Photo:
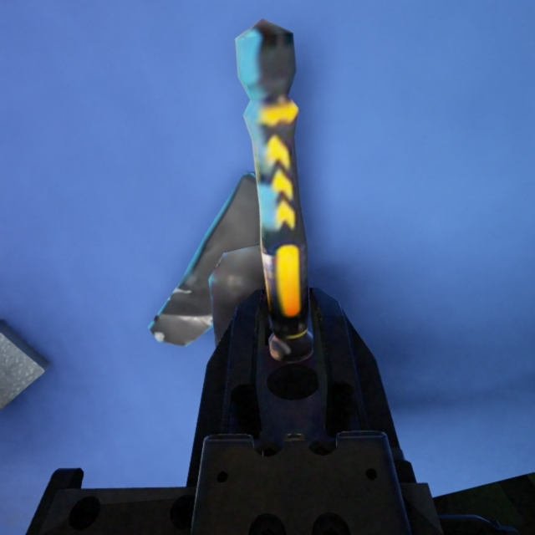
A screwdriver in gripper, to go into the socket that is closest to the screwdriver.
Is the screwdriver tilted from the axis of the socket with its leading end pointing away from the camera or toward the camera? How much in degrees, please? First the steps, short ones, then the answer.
Leading end at (291, 350)
50 mm back along its center line: (283, 255)
If it were straight, that would be at (285, 254)
The difference has a component of 0.2 px toward the camera
At about 1.58 px/mm, that's 0.2 / 1.58 = 0.1 mm
Its tail end leans asin(0.1 / 50) = 0° that way
So: 0°
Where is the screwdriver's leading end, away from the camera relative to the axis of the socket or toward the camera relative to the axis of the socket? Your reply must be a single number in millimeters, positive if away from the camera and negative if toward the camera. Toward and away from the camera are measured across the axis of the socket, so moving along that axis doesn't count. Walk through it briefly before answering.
Leading end at (291, 350), socket at (293, 381)
Gap along the axis ≈ 6.8 mm
Pushed straight in, it lands at (292, 360)
Its miss has a component of 20.3 px away from the camera
Scale that way ≈ 1.89 px/mm
Offset = 20.3 / 1.89 = 10.7 mm
So: 10.7
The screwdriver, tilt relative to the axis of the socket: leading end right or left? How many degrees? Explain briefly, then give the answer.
Leading end at (291, 350)
50 mm back along its center line: (283, 255)
If it were straight, that would be at (285, 254)
The difference has a component of 2.1 px left
At about 2.83 px/mm, that's 2.1 / 2.83 = 0.7 mm
Its tail end leans asin(0.7 / 50) = 1° that way, so its leading end points right
So: 1° right
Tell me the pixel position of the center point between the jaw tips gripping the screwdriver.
(287, 292)
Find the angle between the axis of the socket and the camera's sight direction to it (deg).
37
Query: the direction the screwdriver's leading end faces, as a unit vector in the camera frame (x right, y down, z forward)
[0.10, 0.81, 0.59]
